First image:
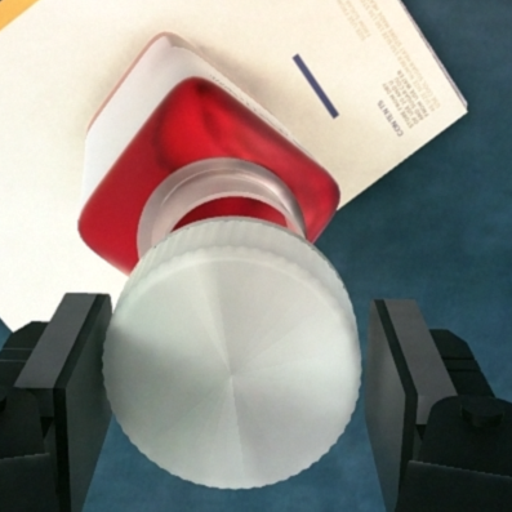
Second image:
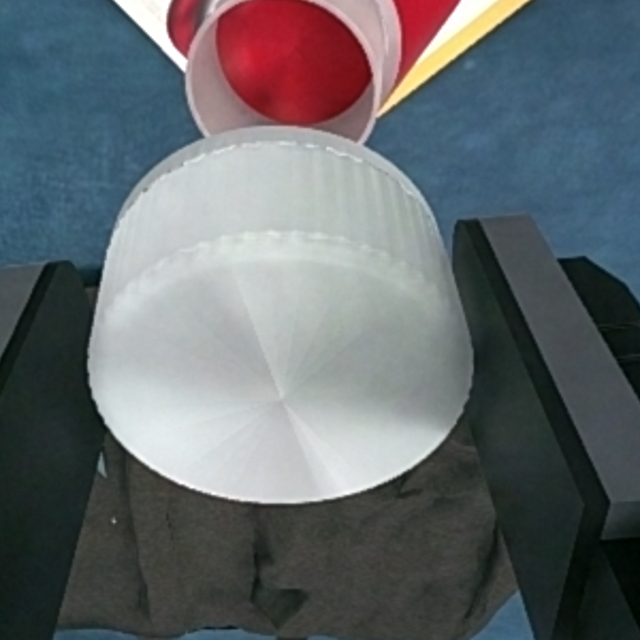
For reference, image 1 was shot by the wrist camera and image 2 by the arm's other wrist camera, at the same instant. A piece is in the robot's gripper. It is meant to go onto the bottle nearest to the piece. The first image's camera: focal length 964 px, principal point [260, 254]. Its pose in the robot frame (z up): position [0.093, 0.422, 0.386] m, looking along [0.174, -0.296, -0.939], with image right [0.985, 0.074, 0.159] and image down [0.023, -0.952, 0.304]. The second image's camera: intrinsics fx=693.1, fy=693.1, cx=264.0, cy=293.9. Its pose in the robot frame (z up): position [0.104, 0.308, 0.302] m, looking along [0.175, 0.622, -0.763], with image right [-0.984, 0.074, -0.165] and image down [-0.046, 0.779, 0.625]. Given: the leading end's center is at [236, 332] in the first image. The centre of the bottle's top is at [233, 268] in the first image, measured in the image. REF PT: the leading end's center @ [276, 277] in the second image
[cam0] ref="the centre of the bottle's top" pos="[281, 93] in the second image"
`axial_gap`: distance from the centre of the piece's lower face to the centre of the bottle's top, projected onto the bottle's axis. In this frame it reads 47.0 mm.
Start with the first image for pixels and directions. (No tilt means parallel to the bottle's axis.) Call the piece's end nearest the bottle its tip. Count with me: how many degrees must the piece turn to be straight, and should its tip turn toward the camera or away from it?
5 degrees, toward the camera.
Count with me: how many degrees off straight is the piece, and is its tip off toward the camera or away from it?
5 degrees, away from the camera.
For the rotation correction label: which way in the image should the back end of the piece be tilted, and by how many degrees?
Right, 8°
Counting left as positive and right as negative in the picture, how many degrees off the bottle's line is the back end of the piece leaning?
8°
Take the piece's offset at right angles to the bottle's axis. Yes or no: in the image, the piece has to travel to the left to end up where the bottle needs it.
No
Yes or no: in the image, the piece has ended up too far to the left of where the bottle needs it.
Yes
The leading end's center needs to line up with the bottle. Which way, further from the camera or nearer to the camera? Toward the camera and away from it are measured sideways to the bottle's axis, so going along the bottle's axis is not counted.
Further
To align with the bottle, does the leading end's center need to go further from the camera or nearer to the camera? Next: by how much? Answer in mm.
Further, 6 mm
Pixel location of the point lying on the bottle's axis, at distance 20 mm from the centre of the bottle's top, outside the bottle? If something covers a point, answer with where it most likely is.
[247, 299]
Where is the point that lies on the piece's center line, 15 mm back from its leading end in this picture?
[233, 366]
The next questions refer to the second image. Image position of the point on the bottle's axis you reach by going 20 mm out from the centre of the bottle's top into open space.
[261, 146]
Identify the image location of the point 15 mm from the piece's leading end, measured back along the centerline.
[278, 363]
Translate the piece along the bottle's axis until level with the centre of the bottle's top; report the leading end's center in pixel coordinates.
[316, 115]
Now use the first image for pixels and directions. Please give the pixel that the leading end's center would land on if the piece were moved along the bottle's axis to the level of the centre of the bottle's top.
[206, 249]
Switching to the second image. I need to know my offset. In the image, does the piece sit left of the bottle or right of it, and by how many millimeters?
Right of it, 7 mm
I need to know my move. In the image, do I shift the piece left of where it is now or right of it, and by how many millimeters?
Left of it, 7 mm
